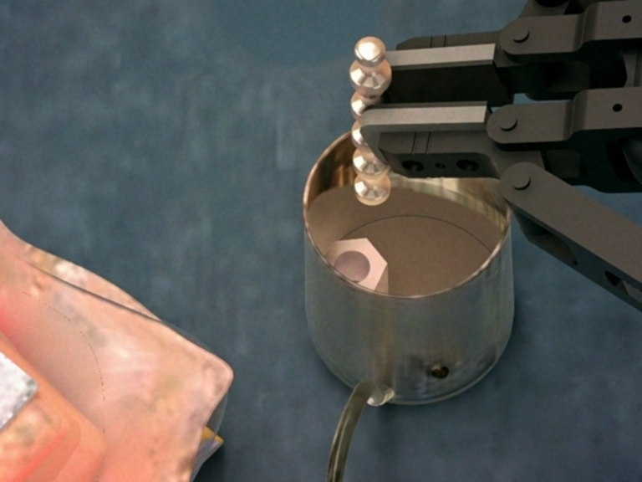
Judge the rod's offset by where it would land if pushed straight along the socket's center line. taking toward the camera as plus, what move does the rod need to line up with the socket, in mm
+4.9 mm

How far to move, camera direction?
4.9 mm toward the camera.

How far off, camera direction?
4.9 mm too far from the camera.

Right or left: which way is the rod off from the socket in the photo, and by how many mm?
Right, 7.8 mm

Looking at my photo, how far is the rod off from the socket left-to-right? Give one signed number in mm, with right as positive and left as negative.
+7.8 mm

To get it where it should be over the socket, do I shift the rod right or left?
left
